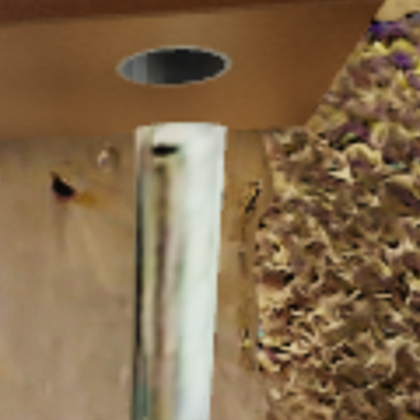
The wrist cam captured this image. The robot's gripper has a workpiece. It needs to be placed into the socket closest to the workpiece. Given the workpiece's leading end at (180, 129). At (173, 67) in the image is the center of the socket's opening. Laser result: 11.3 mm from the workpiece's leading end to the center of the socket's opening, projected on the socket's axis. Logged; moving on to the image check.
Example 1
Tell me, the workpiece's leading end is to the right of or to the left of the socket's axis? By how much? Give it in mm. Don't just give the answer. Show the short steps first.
Leading end at (180, 129), socket at (173, 67)
Gap along the axis ≈ 11.3 mm
Pushed straight in, it lands at (181, 68)
Its miss has a component of 8.6 px to the right
Scale that way ≈ 5.12 px/mm
Offset = 8.6 / 5.12 = 1.7 mm
Final answer: 1.7 mm right

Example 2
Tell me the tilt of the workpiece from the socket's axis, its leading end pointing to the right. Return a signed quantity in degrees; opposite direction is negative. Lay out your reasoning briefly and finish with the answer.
Leading end at (180, 129)
50 mm back along its center line: (170, 375)
If it were straight, that would be at (174, 378)
The difference has a component of 4.1 px to the left
At about 4.63 px/mm, that's 4.1 / 4.63 = 0.9 mm
Its tail end leans asin(0.9 / 50) = 1° that way, so its leading end points to the right
Final answer: +1
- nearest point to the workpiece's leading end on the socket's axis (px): (172, 128)
